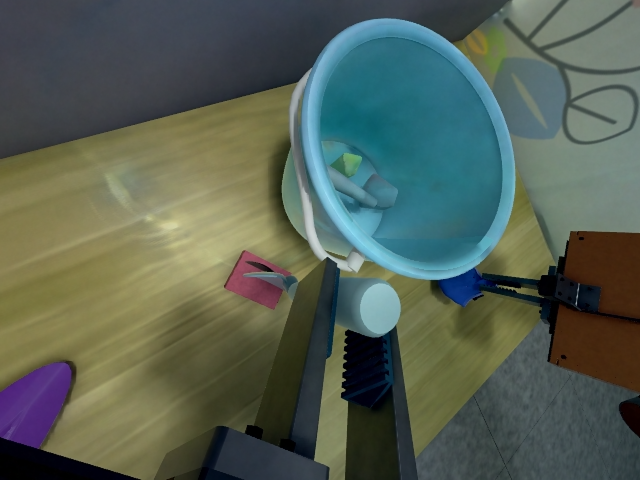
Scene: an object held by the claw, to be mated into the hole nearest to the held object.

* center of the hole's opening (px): (263, 267)
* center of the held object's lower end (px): (268, 281)
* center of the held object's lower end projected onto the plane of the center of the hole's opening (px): (264, 279)
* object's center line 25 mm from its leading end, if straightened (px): (273, 283)
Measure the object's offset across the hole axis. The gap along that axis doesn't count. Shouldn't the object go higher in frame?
Yes
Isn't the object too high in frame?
No
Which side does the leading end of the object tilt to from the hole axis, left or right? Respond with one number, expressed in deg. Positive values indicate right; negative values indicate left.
-1
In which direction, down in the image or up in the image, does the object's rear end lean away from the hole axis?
up
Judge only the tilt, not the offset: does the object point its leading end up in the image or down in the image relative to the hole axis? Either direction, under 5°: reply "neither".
neither
